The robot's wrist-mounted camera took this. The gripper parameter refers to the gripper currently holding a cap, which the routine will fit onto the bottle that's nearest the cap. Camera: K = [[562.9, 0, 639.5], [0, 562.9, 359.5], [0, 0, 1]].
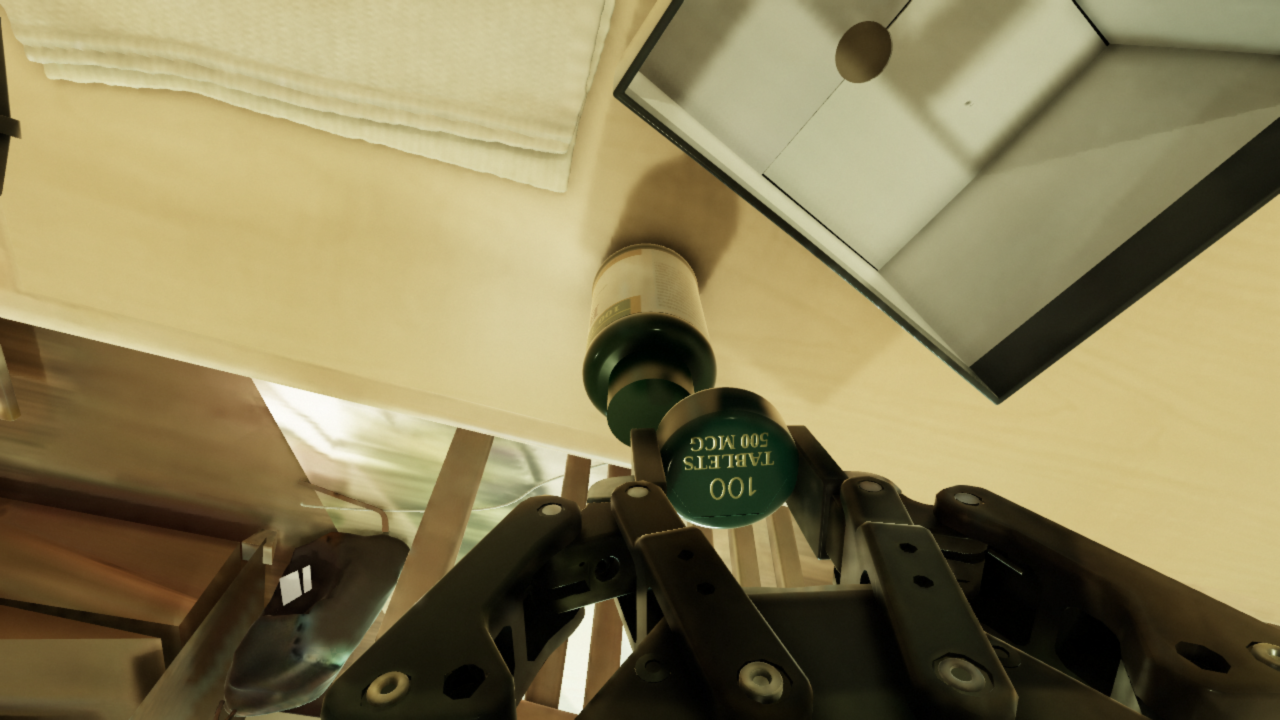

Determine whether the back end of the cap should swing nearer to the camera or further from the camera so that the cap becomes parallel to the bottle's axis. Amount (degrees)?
5 deg further
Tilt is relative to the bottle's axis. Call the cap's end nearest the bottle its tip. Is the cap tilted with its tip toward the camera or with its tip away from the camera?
It's tilted 5° with its tip away from the camera.
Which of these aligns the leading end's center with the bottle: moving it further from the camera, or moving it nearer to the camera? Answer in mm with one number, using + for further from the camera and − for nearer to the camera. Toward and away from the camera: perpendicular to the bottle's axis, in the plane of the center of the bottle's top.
4.8
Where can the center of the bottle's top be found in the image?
(652, 416)
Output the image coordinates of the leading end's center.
(720, 444)
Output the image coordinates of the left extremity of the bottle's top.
(607, 422)
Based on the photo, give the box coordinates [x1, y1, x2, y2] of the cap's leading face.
[654, 386, 787, 496]
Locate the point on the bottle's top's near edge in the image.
(645, 378)
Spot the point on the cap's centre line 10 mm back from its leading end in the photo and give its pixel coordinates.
(725, 464)
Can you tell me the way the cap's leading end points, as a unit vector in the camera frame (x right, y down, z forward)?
[-0.01, -0.44, 0.90]
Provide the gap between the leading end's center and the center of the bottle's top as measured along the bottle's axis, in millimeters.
23.7
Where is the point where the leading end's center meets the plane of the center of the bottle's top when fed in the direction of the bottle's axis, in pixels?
(710, 397)
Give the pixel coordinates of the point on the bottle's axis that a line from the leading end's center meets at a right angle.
(655, 464)
